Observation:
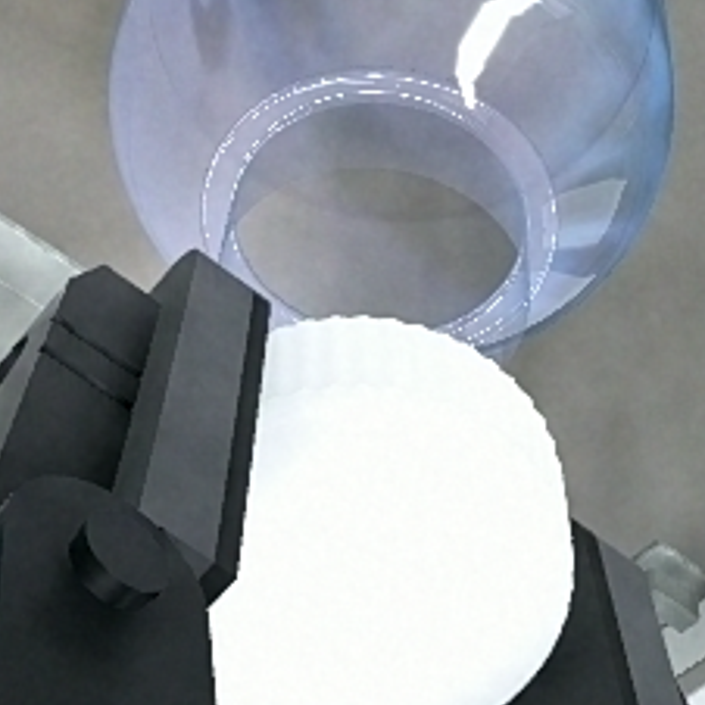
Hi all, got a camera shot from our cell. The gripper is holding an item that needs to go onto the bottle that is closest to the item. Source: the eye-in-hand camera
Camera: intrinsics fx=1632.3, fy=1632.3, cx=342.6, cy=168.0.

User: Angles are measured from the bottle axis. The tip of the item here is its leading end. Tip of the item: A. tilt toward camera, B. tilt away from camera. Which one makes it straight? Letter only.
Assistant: A
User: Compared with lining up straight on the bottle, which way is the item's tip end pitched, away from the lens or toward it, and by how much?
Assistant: Away from the lens, 11°
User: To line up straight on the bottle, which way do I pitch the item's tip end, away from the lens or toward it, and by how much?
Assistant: Toward the lens, 11°
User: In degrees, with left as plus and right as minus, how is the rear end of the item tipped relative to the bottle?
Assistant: -3°
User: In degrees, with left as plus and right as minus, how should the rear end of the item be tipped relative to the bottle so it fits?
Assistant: +3°
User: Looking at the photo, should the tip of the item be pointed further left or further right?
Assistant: It should be pointed further right.
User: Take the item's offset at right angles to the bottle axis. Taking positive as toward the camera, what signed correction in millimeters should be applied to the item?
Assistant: +8 mm
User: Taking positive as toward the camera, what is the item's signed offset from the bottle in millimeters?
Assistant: -8 mm
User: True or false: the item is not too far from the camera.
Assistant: False
